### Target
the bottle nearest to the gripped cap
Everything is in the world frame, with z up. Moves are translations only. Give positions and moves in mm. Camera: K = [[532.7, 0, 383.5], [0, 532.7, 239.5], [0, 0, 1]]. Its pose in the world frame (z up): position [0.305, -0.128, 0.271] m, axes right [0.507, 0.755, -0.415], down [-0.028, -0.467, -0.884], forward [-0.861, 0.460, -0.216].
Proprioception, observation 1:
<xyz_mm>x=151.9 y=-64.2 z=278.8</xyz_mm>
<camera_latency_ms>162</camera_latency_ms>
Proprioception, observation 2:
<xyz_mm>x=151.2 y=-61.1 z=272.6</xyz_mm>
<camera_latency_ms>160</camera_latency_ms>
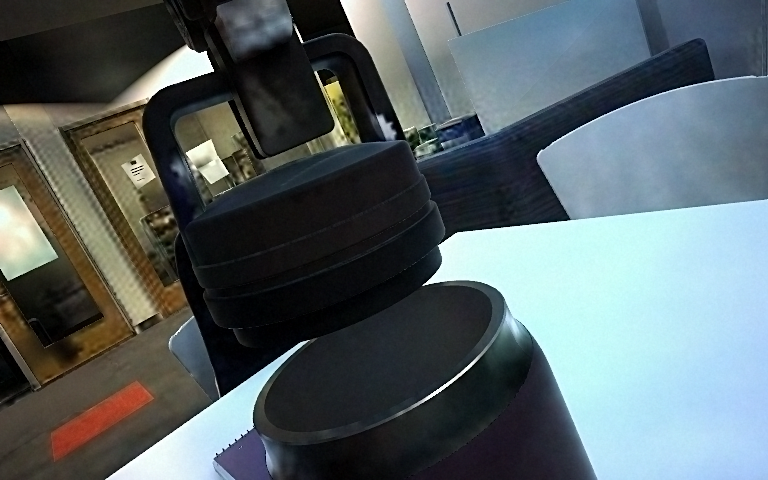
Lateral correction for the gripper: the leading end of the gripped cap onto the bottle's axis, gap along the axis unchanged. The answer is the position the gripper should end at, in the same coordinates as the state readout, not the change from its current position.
x=173.8 y=-67.6 z=272.6

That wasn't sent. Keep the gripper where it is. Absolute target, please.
x=151.2 y=-61.1 z=272.6
